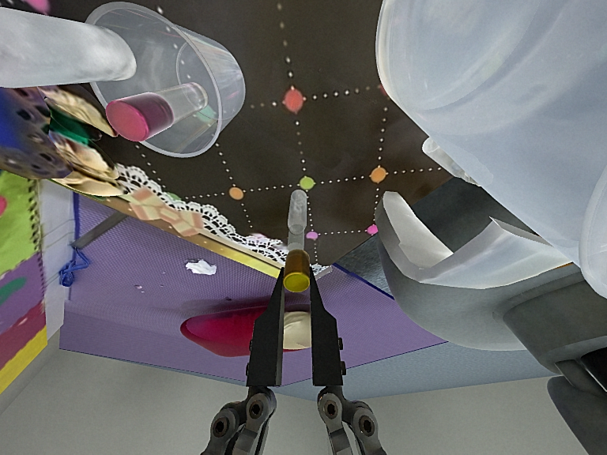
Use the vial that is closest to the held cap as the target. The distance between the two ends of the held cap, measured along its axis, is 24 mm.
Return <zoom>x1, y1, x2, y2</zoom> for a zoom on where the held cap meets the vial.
<zoom>250, 210, 350, 310</zoom>
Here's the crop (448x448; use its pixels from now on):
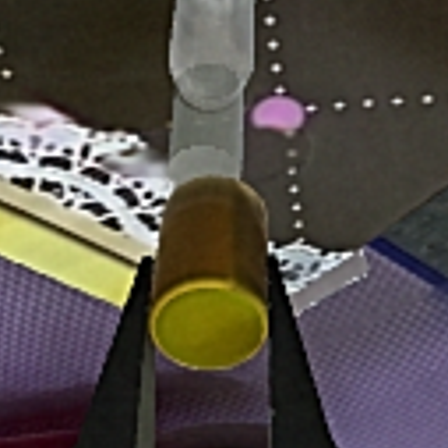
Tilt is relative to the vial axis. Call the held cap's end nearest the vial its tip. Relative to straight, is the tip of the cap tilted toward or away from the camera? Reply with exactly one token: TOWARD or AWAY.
AWAY
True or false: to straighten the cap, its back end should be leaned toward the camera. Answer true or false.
false
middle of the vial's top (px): (204, 172)
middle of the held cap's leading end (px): (214, 218)
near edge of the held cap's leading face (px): (216, 175)
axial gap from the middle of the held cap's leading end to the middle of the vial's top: 10 mm
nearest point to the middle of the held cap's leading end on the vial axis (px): (201, 220)
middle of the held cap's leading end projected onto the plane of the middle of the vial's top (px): (216, 171)
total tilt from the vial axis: 11.7 deg
